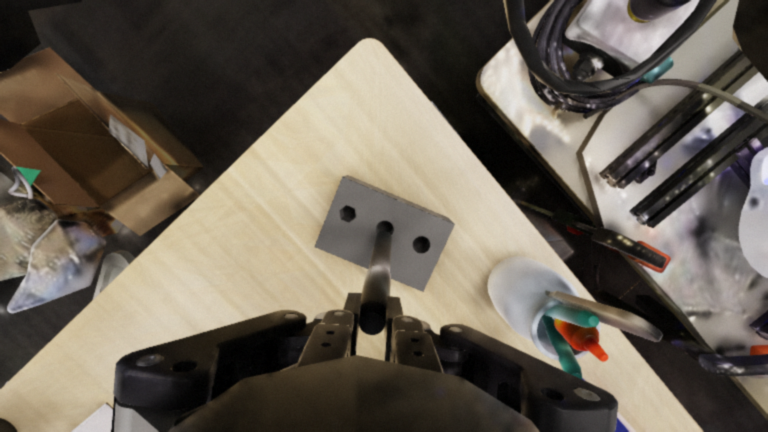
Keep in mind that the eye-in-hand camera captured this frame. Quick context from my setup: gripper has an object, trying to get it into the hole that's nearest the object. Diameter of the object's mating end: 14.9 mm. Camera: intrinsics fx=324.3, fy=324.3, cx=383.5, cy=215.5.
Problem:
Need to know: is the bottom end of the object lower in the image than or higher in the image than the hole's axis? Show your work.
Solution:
Leading end at (383, 238), hole at (384, 229)
Gap along the axis ≈ 5.1 mm
Pushed straight in, it lands at (383, 236)
Its miss has a component of 7.5 px down in the image
Scale that way ≈ 1.06 px/mm
Offset = 7.5 / 1.06 = 7.1 mm
Answer: lower
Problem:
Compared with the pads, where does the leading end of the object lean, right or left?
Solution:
right
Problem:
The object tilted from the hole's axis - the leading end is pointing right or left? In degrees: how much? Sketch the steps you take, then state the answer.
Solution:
Leading end at (383, 238)
50 mm back along its center line: (380, 259)
If it were straight, that would be at (382, 253)
The difference has a component of 1.5 px left
At about 1.32 px/mm, that's 1.5 / 1.32 = 1.1 mm
Its back end leans asin(1.1 / 50) = 1° that way, so its leading end points right
Answer: right, 1 degree
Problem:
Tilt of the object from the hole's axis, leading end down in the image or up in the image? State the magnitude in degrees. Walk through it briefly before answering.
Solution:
Leading end at (383, 238)
50 mm back along its center line: (380, 259)
If it were straight, that would be at (382, 253)
The difference has a component of 6.3 px down in the image
At about 1.28 px/mm, that's 6.3 / 1.28 = 4.9 mm
Its back end leans asin(4.9 / 50) = 6° that way, so its leading end points up in the image
Answer: up, 6 degrees
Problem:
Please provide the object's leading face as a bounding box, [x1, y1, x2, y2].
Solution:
[375, 230, 392, 246]
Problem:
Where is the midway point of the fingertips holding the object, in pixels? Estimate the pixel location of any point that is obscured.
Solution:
(373, 313)
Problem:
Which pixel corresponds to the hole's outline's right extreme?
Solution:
(393, 229)
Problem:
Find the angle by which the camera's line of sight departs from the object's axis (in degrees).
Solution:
19 degrees
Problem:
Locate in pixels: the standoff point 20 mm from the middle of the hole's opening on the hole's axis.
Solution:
(384, 234)
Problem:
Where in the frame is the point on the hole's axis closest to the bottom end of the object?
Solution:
(384, 230)
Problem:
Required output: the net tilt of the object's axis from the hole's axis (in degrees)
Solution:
6 degrees
